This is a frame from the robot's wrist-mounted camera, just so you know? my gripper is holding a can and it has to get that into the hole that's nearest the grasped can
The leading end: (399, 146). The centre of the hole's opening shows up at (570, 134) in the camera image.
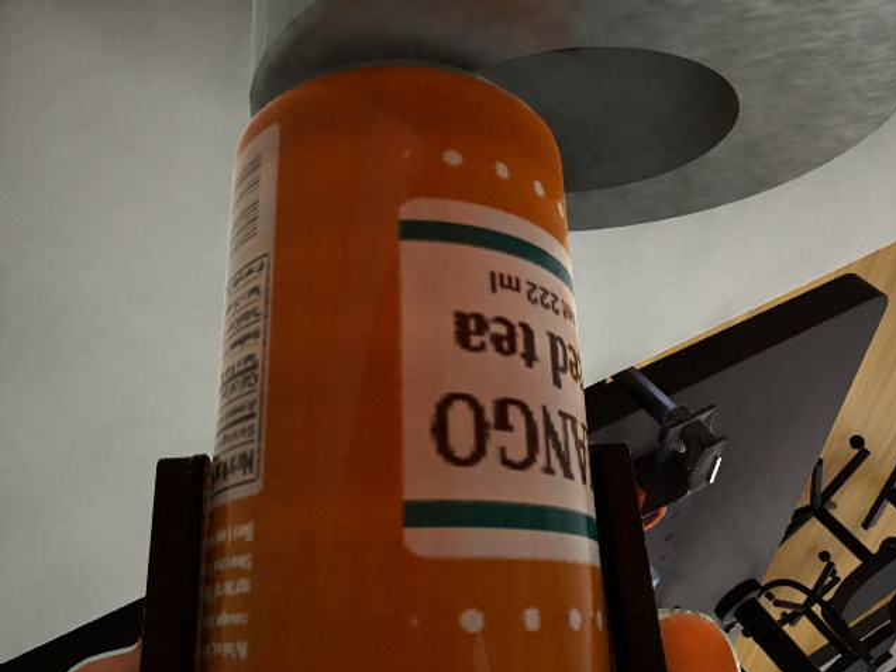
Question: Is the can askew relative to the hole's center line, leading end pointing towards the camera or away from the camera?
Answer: Away

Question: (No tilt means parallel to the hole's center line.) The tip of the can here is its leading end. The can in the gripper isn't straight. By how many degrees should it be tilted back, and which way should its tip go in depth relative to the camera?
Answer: 10°, tip toward the camera

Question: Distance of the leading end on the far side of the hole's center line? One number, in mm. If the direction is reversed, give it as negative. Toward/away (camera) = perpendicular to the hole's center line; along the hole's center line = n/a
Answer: -8

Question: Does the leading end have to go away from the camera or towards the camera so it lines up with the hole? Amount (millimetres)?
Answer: 8 mm away

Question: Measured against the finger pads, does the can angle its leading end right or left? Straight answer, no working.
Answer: Right

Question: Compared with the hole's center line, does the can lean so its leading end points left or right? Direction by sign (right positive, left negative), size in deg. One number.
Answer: -1

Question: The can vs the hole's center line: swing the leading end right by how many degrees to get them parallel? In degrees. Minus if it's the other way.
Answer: 1

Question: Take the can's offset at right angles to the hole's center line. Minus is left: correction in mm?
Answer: 32 mm

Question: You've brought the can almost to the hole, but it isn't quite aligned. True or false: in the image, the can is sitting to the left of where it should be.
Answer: True
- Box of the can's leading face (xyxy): [261, 55, 534, 213]
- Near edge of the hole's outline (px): (587, 47)
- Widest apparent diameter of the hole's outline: 330 px
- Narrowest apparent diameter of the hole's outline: 143 px
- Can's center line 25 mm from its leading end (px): (400, 270)
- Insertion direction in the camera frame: [-0.02, -0.98, 0.20]
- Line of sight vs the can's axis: 56°
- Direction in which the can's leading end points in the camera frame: [-0.03, -0.93, 0.36]
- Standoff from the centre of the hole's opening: 5 mm
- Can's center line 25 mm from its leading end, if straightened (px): (400, 279)
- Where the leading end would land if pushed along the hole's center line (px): (399, 123)
